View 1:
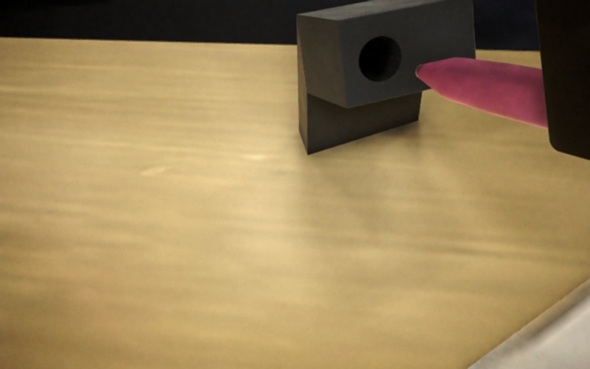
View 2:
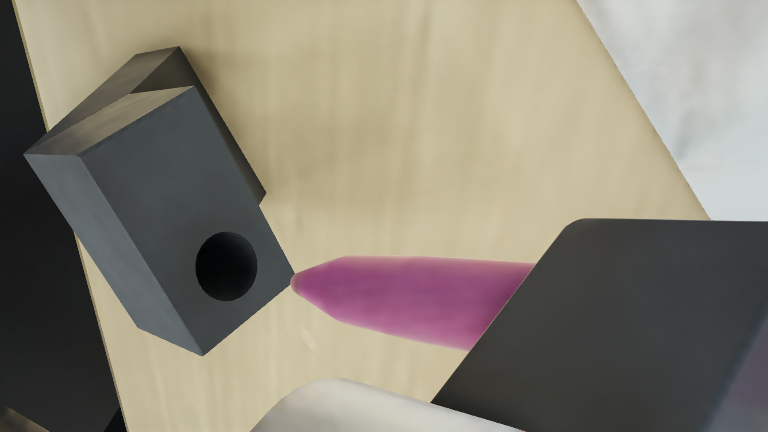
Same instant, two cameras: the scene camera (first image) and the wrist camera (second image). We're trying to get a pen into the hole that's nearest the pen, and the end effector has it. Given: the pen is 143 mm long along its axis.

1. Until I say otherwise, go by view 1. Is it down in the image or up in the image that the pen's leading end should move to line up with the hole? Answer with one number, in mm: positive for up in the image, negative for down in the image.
0.6

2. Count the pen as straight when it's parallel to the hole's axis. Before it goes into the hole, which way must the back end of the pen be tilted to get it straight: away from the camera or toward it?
The back end must be tilted 4° toward the camera.

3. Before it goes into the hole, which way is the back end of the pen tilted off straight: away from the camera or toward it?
The back end is tilted 4° away from the camera.

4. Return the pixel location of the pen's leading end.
(419, 70)

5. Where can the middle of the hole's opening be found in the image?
(380, 59)

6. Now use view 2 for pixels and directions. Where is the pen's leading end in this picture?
(296, 282)

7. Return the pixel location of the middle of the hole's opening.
(227, 266)

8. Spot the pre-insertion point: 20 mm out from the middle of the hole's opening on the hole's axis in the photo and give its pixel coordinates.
(292, 282)

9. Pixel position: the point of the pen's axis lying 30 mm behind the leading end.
(432, 300)

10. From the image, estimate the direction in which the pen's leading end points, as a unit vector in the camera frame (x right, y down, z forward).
[-0.63, 0.00, 0.77]

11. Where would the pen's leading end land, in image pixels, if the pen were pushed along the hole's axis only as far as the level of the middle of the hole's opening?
(230, 266)

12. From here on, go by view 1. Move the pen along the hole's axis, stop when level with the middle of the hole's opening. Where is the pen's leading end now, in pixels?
(379, 61)

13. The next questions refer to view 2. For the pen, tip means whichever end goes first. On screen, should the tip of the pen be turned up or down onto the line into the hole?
up

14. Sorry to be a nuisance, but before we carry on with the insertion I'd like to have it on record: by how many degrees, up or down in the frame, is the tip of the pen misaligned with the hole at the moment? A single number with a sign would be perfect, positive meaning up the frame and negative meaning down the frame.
-3°
